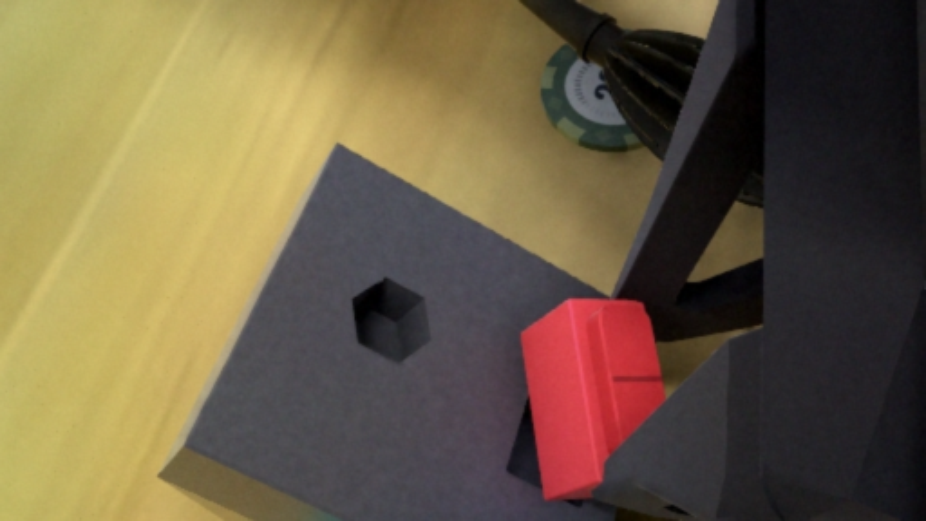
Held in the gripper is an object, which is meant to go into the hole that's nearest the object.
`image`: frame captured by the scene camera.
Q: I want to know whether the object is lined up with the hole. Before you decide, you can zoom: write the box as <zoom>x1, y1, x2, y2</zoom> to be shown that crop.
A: <zoom>420, 221, 720, 521</zoom>
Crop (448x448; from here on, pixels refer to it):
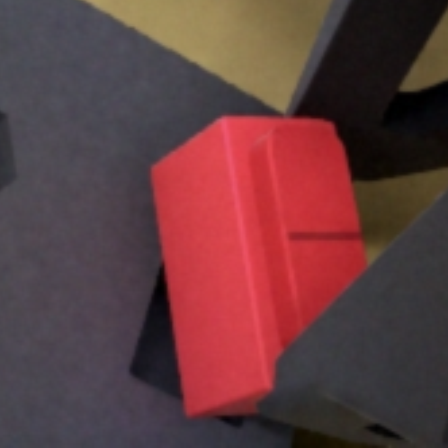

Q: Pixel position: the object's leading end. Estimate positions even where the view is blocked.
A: (222, 286)

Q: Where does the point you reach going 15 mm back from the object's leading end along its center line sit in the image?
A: (283, 256)

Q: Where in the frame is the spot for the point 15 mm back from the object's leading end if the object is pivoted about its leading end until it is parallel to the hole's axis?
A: (288, 255)

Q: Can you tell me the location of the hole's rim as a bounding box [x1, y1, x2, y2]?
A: [127, 148, 299, 430]

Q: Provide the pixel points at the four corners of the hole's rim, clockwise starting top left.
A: (197, 148), (299, 204), (241, 430), (127, 373)

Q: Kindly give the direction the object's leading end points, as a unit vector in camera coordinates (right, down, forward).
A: [-0.38, 0.37, 0.85]

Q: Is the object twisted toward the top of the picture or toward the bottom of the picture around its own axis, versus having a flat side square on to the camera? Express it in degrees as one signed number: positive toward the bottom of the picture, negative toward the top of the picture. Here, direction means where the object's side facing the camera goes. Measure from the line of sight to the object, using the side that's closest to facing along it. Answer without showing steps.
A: -21

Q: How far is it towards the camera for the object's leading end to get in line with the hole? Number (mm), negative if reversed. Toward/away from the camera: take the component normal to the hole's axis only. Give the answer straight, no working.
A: -1.0

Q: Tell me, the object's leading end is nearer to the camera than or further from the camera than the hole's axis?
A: Nearer

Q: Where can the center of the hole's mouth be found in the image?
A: (218, 284)

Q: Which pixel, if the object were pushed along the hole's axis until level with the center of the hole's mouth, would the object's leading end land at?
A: (213, 290)

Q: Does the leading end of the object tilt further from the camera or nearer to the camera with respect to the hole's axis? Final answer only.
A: Further

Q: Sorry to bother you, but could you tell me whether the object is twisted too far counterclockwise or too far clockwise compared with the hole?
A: Counterclockwise

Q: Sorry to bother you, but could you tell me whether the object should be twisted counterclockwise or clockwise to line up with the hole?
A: Clockwise
